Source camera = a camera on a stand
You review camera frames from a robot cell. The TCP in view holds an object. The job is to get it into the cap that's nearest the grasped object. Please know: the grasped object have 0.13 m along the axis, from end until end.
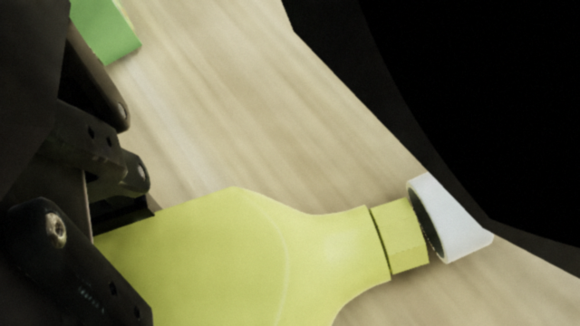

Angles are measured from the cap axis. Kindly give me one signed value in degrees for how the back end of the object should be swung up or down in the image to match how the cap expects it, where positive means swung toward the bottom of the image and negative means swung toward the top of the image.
+6°
